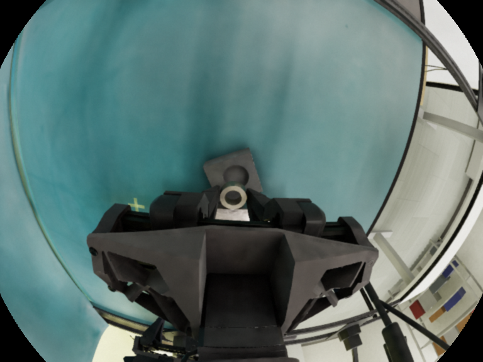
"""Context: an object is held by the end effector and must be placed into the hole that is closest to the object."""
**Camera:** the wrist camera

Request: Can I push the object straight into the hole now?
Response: No. Shift the object 3 mm right and 6 mm towards the camera. Then guide it straight in.
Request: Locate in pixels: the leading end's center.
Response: [233, 192]
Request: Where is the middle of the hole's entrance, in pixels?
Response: [235, 177]
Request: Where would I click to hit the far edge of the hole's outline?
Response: [235, 189]
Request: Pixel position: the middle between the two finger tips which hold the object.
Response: [233, 193]
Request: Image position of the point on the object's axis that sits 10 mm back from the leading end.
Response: [233, 197]
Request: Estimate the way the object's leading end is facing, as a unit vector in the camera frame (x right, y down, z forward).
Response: [-0.04, -0.42, 0.90]
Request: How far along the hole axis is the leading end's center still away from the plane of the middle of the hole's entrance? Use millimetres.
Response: Hard to tell at this size: roughly 10 to 30 mm. A closer look would settle it.
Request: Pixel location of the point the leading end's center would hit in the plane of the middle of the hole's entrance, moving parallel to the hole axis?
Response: [233, 182]
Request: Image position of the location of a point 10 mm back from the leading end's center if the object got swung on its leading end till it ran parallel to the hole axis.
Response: [233, 197]
